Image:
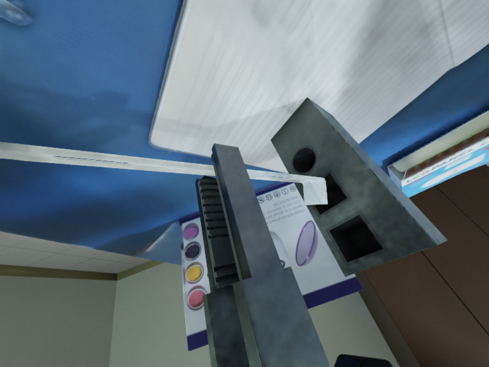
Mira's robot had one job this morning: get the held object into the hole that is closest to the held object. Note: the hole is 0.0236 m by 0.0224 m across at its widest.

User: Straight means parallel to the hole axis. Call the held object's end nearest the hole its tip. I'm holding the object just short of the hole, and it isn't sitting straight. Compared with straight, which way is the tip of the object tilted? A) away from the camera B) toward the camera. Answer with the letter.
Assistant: B
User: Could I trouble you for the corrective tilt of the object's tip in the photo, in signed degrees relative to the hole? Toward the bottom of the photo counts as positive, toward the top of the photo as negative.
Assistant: +5.3°
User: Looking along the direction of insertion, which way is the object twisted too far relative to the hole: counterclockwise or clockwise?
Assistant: clockwise
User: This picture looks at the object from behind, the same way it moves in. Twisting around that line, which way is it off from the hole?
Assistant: Clockwise.
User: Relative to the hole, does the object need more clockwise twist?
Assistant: No.
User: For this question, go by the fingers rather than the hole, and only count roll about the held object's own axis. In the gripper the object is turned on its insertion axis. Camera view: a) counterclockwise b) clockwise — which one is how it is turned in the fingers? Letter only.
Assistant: b
